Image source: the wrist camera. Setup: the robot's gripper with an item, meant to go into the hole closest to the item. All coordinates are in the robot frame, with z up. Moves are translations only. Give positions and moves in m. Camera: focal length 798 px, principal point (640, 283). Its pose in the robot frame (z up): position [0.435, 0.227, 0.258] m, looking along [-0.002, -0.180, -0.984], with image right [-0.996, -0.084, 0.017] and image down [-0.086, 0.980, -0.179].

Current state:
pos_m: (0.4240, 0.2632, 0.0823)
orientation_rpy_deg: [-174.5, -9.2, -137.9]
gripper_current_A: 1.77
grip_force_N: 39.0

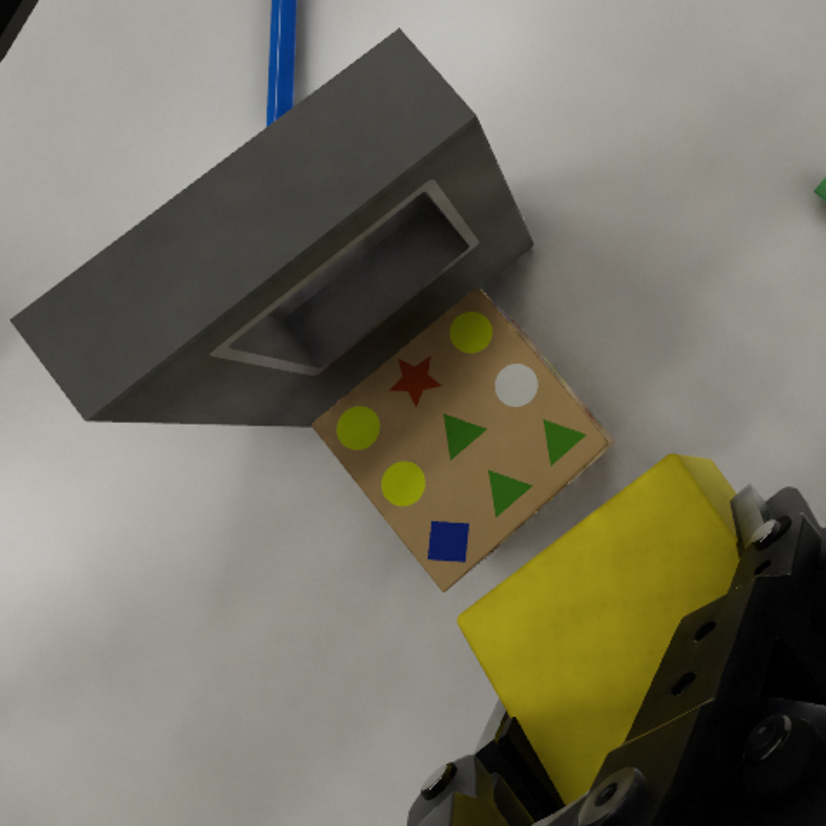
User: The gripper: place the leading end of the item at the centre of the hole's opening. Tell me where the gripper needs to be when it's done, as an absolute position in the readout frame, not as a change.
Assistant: (0.4841, 0.2160, 0.0655)
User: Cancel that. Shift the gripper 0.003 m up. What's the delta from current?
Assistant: (0.0000, 0.0000, 0.0030)
